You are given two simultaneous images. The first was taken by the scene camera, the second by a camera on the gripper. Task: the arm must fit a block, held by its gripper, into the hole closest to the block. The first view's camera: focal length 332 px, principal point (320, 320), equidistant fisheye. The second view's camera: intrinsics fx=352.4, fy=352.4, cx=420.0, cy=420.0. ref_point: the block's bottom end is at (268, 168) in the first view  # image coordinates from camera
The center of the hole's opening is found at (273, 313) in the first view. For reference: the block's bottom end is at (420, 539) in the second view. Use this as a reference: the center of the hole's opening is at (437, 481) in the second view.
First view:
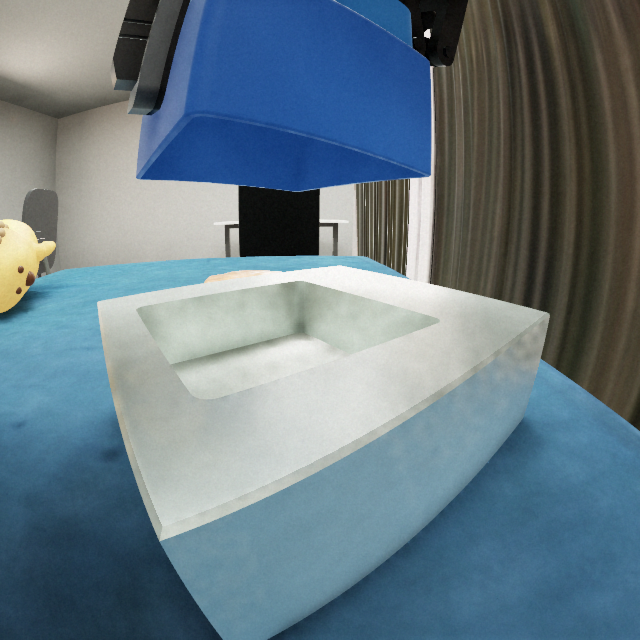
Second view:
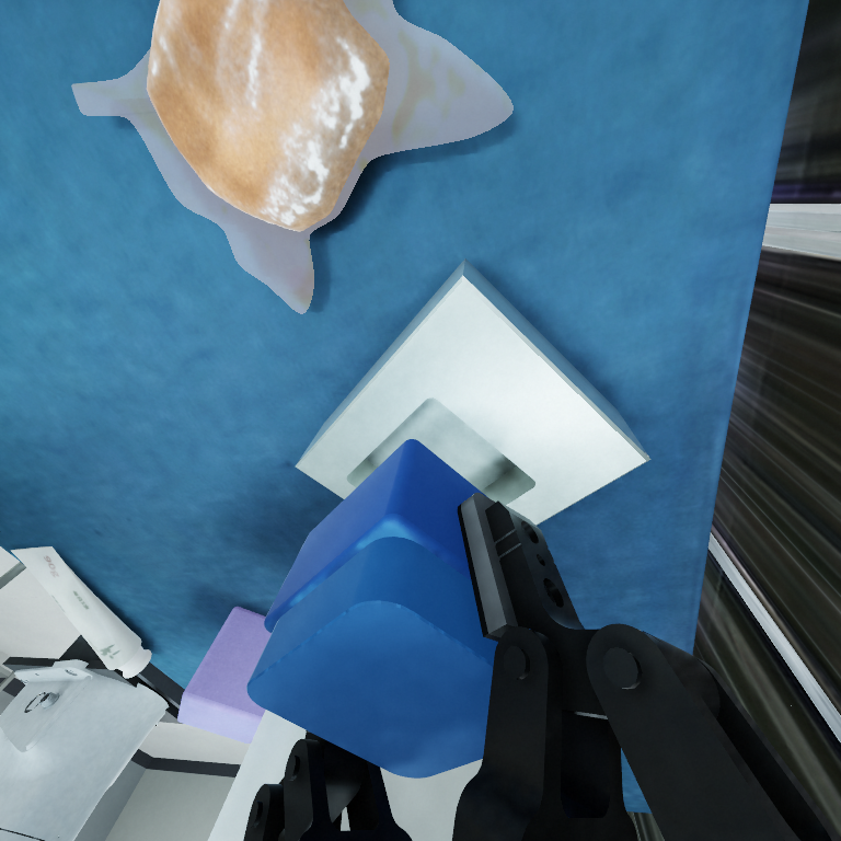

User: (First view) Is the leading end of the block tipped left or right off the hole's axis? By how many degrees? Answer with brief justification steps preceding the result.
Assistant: Leading end at (268, 168)
50 mm back along its center line: (281, 25)
If it were straight, that would be at (273, 19)
The difference has a component of 8.5 px right
At about 3.3 px/mm, that's 8.5 / 3.3 = 2.6 mm
Its tail end leans asin(2.6 / 50) = 3° that way, so its leading end points left
So: Left, 3°
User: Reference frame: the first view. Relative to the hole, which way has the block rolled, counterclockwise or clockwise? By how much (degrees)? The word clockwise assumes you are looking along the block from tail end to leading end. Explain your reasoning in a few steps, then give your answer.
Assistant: Across its leading end, its midline runs from (150, 157) to (352, 184)
Matched to the hole, that would run from (151, 157) to (352, 184)
So it's rolled about 0°
So: 0°
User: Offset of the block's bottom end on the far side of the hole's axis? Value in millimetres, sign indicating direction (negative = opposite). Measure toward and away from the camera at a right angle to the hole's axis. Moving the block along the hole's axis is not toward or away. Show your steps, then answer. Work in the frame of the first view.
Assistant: The first view: leading end at (268, 168), hole at (273, 313)
The second view: leading end at (420, 539), hole at (437, 481)
Let g be the gap along the axis, d the offset away from the first view's camera, and s the offset to the right in the first view
s ≈ -0.8 mm
In the first view it looks 40.1 mm out along the axis: 0.96 g + 0.29 d = 40.1
In the second view it looks 22.5 mm out along the axis: 0.67 g - 0.68 d - 0.3 s = 22.5
Solving: g = 39.8 mm, d = 6.5 mm
So: +6.5
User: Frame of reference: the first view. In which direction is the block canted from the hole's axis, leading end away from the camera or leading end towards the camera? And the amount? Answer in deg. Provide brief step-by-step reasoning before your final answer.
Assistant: If it were straight, the block would be seen about 98° from end-on
It's seen about 102° from end-on
Its tail end leans 102 - 98 = 4° away from the camera, so its leading end points towards the camera
So: Towards, 4°
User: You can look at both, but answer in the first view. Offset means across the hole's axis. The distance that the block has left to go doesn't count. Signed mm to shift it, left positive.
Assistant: -0.8 mm
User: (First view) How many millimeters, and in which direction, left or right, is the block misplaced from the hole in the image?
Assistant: 0.8 mm, left
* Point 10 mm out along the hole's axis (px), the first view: (272, 277)
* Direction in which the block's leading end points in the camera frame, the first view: [-0.05, 0.97, 0.23]
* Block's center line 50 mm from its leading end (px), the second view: (400, 688)
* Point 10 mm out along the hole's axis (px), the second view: (435, 496)
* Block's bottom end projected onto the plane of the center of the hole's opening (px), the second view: (431, 471)
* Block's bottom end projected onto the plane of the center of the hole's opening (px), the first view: (269, 306)
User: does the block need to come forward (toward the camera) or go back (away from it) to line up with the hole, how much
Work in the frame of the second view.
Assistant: back, 5.6 mm
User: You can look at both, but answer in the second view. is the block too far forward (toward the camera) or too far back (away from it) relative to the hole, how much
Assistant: too far forward, 5.6 mm
